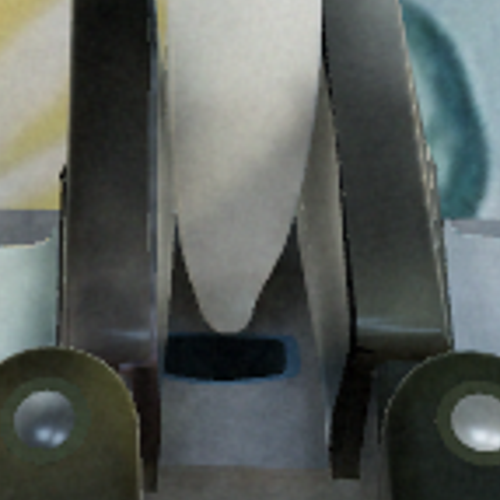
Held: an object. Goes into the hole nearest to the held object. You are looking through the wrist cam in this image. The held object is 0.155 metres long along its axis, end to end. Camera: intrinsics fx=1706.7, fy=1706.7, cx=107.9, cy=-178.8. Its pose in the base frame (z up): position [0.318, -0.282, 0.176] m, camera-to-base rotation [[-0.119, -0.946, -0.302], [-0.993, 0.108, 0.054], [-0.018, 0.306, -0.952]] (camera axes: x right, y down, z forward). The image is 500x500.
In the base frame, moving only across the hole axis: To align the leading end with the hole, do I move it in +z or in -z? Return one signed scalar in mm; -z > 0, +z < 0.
-2
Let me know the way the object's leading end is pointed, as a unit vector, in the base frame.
[-0.96, 0.13, -0.25]
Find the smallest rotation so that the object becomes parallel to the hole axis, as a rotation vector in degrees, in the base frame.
[-1, -5, 1]
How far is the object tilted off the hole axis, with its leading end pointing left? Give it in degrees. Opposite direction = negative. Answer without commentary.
1
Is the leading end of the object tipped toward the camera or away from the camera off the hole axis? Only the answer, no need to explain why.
Toward
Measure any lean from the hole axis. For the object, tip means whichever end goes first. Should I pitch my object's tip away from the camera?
Yes.
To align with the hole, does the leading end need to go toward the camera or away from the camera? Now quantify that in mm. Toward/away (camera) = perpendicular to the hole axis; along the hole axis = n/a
Toward, 3 mm
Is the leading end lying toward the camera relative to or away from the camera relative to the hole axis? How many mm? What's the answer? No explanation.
Away, 3 mm
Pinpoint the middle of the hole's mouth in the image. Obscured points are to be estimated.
(219, 358)
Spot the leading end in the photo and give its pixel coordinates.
(226, 321)
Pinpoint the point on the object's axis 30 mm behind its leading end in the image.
(242, 56)
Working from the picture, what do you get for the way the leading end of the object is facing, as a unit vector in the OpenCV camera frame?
[-0.01, 0.85, 0.53]
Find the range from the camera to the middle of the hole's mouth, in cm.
15.6 cm
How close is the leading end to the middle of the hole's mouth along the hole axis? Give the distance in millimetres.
2 mm
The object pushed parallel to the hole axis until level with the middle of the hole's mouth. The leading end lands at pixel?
(225, 334)
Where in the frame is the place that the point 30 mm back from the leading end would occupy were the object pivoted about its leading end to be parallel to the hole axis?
(236, 80)
